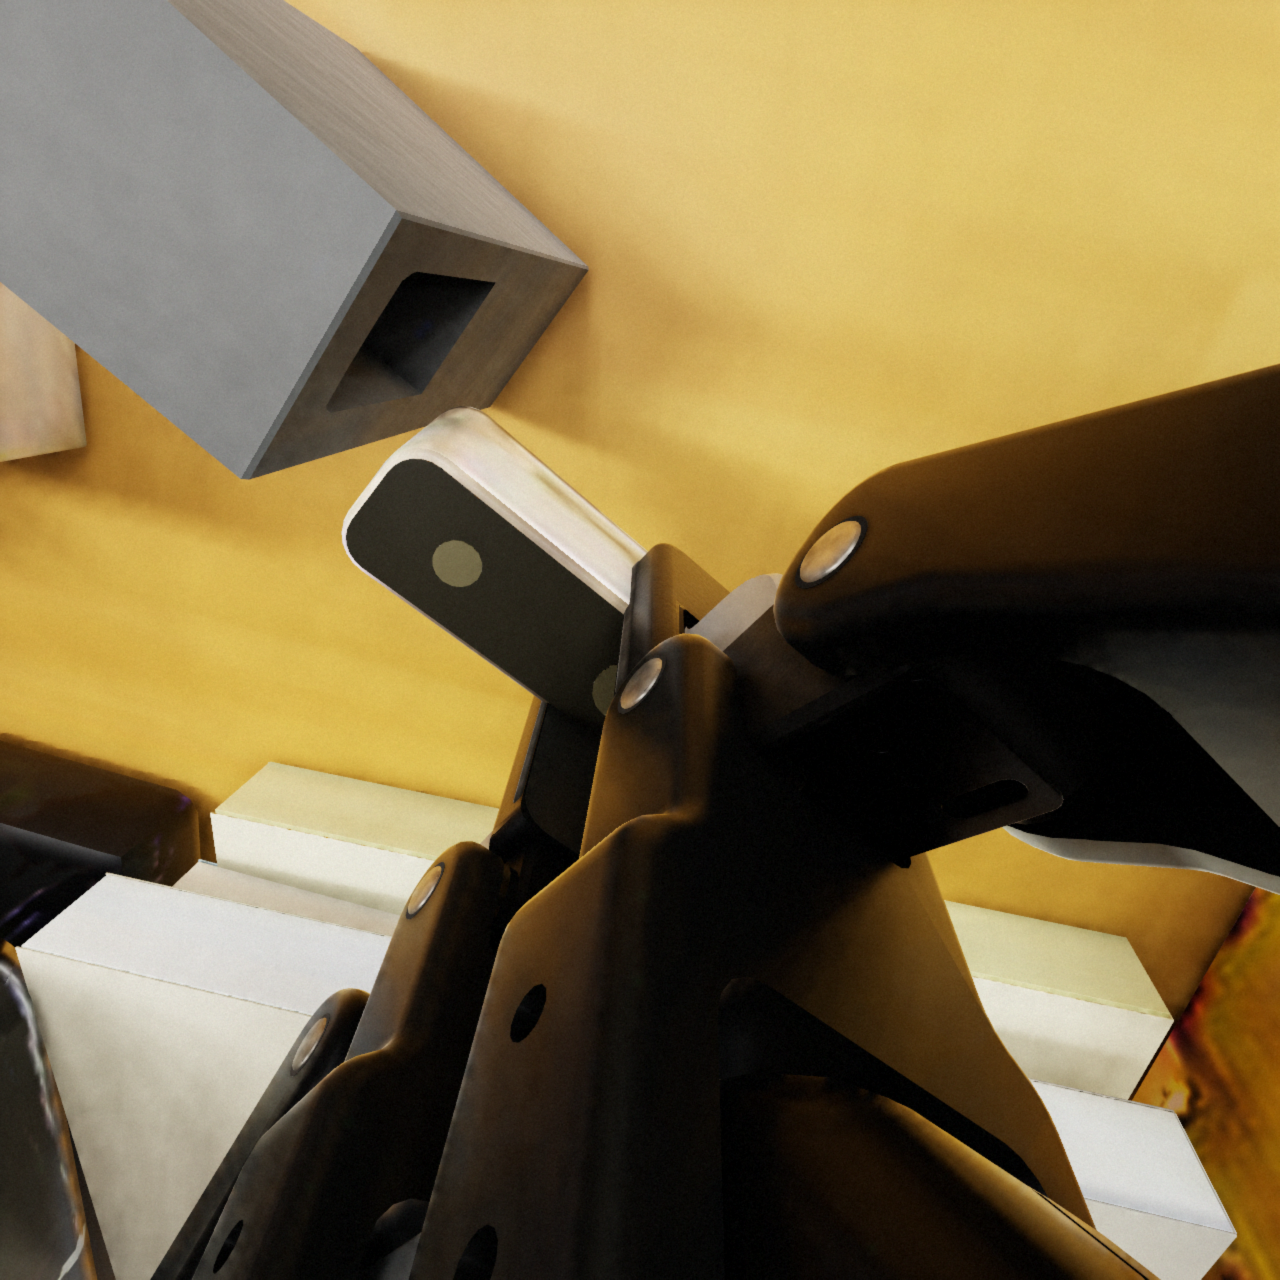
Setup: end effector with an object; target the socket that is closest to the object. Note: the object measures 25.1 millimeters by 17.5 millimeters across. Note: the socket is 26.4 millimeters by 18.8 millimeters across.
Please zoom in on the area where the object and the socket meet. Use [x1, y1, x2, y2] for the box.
[0, 180, 690, 870]
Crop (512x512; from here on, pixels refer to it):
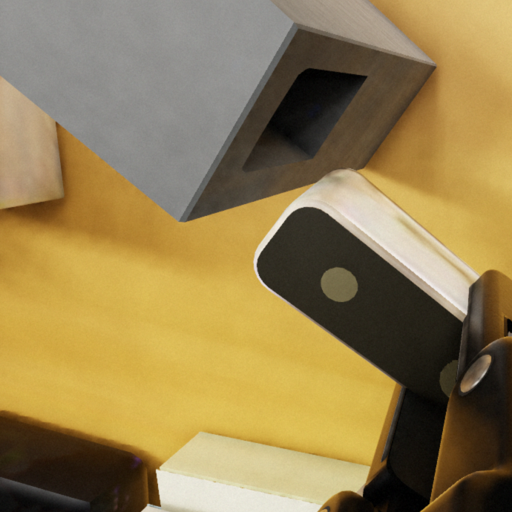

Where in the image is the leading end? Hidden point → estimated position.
(293, 209)

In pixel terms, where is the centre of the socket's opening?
(308, 120)

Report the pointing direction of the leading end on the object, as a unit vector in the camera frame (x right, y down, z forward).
[-0.74, -0.59, -0.31]

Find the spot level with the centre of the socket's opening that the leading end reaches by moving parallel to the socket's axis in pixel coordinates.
(256, 177)

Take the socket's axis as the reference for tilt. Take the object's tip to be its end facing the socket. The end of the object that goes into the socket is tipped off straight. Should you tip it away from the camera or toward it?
away

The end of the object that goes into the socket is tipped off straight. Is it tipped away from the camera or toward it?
toward

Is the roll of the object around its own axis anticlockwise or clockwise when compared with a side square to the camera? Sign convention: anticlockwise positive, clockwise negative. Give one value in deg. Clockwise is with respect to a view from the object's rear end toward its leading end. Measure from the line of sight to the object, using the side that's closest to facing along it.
22

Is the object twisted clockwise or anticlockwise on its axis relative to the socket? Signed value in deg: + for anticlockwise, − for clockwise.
-3

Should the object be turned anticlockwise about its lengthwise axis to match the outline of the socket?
Yes

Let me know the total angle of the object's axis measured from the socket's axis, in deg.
10°
